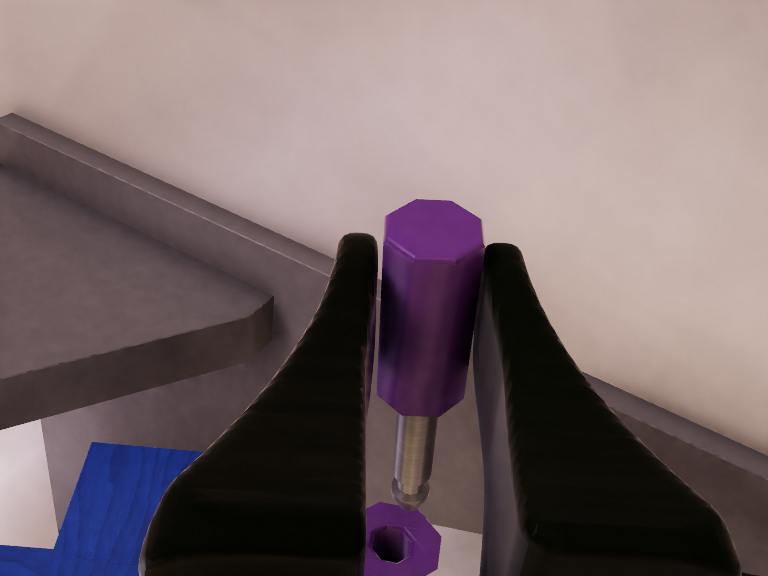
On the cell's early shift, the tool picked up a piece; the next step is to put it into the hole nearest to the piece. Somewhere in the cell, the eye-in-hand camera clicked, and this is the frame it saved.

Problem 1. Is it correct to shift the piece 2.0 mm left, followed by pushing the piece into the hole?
Not yet. Swing the piece's back end 3.4° right and 6.6° to the far side, pivoting on its leading end. Then make that move, and push it straight in.
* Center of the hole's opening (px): x=392, y=543
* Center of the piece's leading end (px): x=409, y=503
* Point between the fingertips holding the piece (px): x=429, y=260
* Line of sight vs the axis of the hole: 38.8°
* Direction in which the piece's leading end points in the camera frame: [-0.04, 0.74, 0.67]
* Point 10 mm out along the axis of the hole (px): x=397, y=514
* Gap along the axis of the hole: 14.0 mm
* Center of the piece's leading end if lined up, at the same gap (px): x=399, y=502
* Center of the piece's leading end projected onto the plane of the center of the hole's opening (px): x=400, y=545
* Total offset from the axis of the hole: 2.0 mm
